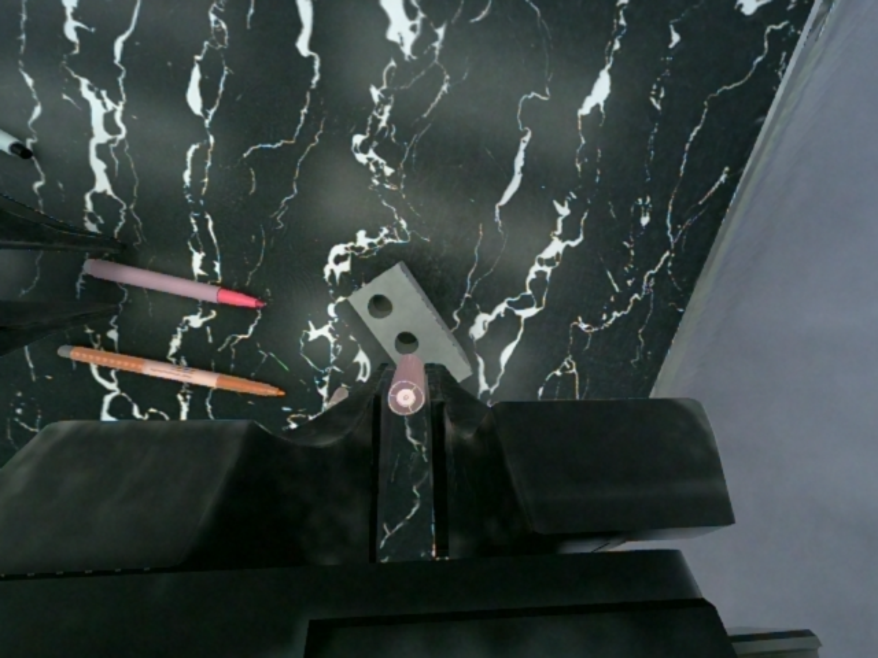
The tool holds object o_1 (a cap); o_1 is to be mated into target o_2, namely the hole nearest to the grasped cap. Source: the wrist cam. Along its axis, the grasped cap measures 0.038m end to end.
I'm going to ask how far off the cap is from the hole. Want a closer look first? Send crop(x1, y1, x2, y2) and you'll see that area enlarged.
crop(350, 260, 500, 410)
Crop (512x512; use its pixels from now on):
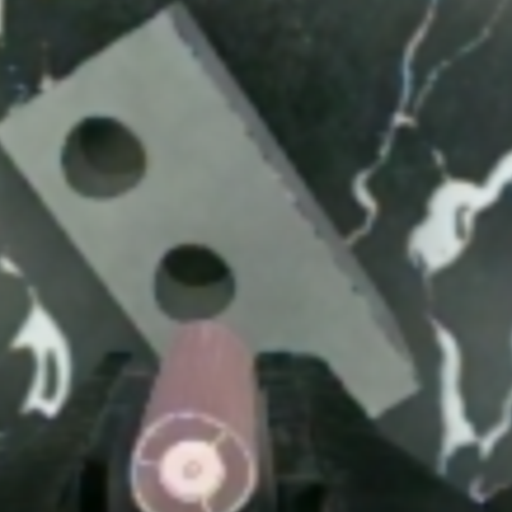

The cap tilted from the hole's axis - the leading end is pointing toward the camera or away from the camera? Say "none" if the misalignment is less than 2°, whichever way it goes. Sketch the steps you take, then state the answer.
If it were straight, the cap would be seen about 20° from end-on
It's seen about 16° from end-on
Its tail end leans 20 - 16 = 4° toward the camera, so its leading end points away from the camera
=> away

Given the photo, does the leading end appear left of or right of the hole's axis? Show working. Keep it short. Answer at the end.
Leading end at (205, 364), hole at (193, 284)
Gap along the axis ≈ 46.4 mm
Pushed straight in, it lands at (216, 272)
Its miss has a component of 20.9 px right
Scale that way ≈ 5.85 px/mm
Offset = 20.9 / 5.85 = 3.6 mm
=> right

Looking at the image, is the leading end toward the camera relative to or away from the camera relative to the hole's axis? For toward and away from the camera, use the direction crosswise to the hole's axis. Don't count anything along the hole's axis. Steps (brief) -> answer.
Leading end at (205, 364), hole at (193, 284)
Gap along the axis ≈ 46.4 mm
Pushed straight in, it lands at (216, 272)
Its miss has a component of 14.8 px toward the camera
Scale that way ≈ 5.62 px/mm
Offset = 14.8 / 5.62 = 2.6 mm
=> toward

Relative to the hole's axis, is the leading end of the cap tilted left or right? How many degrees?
right, 1°
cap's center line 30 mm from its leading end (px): (195, 442)
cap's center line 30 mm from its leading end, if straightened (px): (195, 459)
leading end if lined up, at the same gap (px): (176, 379)
